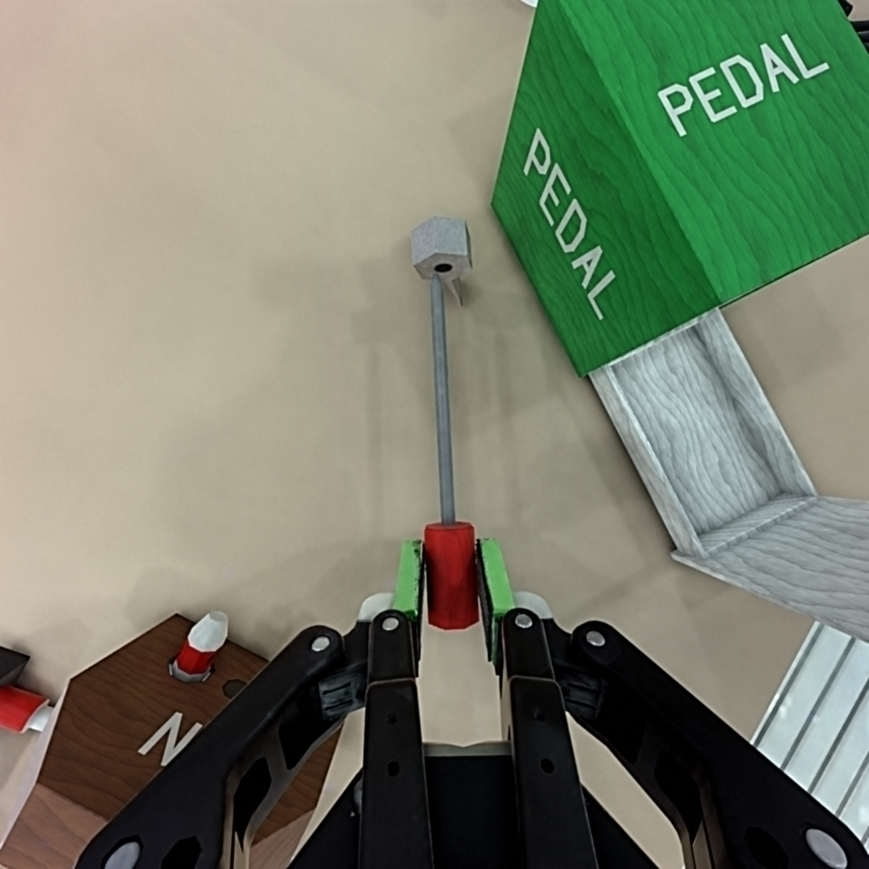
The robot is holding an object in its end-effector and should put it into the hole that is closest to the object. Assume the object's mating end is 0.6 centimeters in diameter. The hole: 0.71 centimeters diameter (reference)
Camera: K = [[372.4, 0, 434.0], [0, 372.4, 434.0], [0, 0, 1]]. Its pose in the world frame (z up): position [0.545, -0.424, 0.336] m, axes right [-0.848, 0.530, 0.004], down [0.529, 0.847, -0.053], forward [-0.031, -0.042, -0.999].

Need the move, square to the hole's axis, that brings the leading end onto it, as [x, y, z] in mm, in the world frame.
[-3.0, 1.6, -1.8]

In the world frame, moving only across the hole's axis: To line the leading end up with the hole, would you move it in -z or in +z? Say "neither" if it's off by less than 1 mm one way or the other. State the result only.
-z

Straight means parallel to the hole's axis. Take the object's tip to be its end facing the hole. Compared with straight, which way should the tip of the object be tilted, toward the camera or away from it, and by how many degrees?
Toward the camera, 2°

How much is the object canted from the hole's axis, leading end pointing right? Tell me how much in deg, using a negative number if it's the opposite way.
1

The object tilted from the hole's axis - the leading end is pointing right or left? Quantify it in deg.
right, 1°

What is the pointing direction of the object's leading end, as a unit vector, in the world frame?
[-0.49, -0.87, -0.03]

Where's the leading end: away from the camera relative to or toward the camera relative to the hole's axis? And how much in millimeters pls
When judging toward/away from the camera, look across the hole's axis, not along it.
toward, 2 mm

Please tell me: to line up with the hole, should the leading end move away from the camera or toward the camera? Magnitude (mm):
away, 2 mm

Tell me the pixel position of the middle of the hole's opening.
(443, 268)

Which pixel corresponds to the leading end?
(435, 273)

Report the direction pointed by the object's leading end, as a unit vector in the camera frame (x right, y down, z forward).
[-0.05, -1.00, 0.08]

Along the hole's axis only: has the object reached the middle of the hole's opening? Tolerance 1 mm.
no

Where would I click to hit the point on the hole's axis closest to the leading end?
(443, 275)

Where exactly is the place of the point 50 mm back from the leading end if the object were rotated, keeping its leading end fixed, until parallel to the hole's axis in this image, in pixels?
(443, 388)

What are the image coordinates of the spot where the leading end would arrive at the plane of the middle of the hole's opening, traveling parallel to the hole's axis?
(435, 266)
